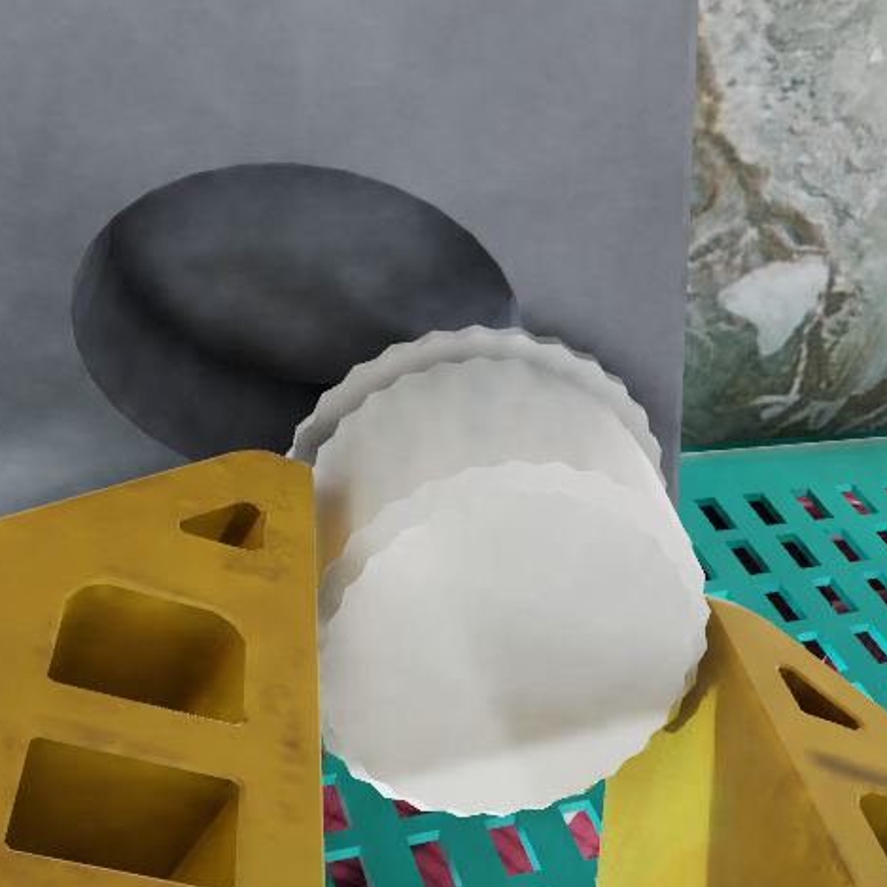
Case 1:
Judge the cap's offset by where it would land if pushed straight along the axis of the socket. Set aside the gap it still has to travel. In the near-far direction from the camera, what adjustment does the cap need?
Move it nearer the camera.
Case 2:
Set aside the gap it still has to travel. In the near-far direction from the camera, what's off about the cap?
It's too far from the camera.
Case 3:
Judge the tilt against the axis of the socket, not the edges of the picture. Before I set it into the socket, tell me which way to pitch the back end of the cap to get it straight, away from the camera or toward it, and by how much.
Away from the camera by 21°
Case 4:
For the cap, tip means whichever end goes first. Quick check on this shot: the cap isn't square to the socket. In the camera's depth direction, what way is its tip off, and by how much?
Away from the camera, 21°
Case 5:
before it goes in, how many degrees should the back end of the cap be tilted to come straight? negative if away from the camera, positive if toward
-21°
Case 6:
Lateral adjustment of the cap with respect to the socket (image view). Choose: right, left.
Left
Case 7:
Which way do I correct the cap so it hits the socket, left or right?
left
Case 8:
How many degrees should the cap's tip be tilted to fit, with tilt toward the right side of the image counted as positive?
8°
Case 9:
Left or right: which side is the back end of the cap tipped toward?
Right
